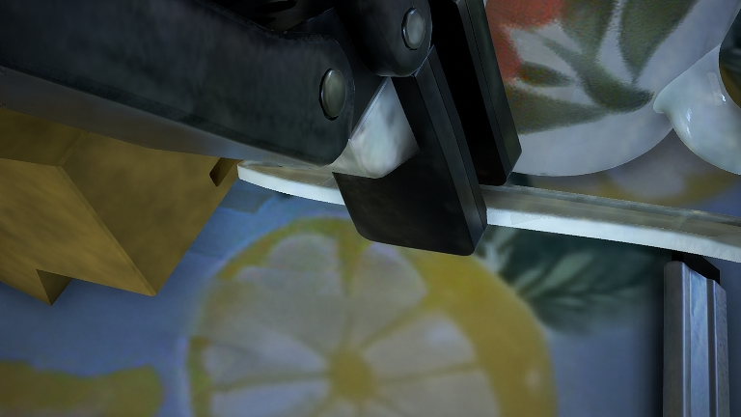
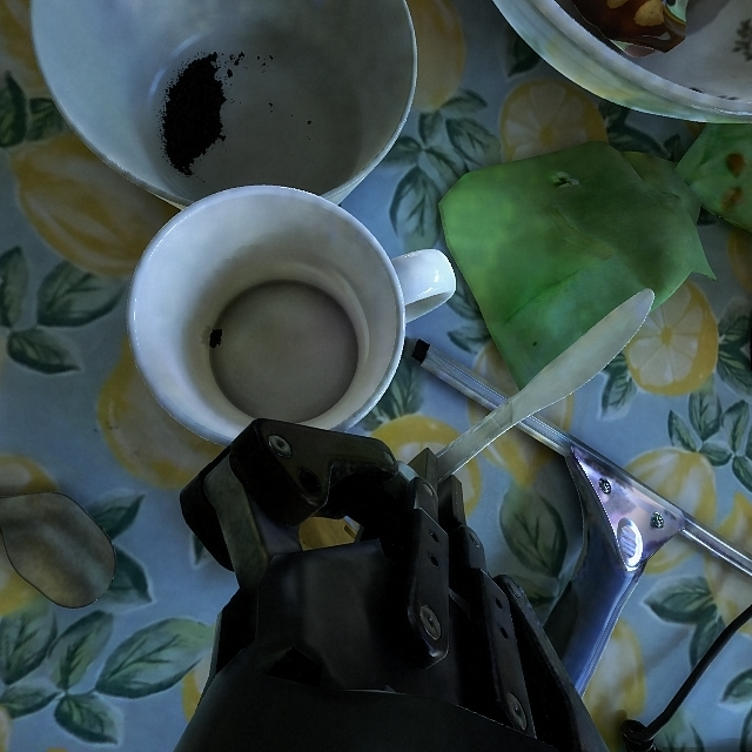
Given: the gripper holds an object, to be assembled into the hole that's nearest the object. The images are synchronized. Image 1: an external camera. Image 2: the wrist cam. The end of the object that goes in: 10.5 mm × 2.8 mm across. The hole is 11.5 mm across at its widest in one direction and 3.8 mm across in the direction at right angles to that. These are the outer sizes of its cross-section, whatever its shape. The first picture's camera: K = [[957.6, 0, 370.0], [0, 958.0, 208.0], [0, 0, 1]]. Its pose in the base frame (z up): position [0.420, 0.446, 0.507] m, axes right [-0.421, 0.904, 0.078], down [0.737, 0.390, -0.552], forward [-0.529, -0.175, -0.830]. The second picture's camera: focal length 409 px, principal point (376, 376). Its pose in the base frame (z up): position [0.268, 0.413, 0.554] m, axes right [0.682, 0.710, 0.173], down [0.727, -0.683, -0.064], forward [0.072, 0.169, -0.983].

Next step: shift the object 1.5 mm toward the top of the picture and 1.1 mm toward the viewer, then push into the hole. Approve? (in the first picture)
No. Turn the object 25 degrees anticlockwise, as seen from its rear end. Then make that move, and push it straight in.
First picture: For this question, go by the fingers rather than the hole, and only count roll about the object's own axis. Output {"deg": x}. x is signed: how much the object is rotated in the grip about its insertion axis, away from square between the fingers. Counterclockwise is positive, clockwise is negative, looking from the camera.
{"deg": -25}
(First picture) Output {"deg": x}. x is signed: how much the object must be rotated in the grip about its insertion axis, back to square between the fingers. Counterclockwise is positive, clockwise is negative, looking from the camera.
{"deg": 25}
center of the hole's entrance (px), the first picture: (228, 159)
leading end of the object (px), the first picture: (240, 168)
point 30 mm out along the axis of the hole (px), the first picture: (363, 176)
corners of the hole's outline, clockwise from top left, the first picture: (239, 130), (247, 145), (217, 188), (208, 174)
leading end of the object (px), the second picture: (358, 531)
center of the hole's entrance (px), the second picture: (353, 535)
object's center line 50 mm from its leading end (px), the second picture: (439, 468)
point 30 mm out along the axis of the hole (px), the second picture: (400, 498)
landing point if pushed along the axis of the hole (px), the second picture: (354, 533)
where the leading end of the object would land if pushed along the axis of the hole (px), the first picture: (230, 167)
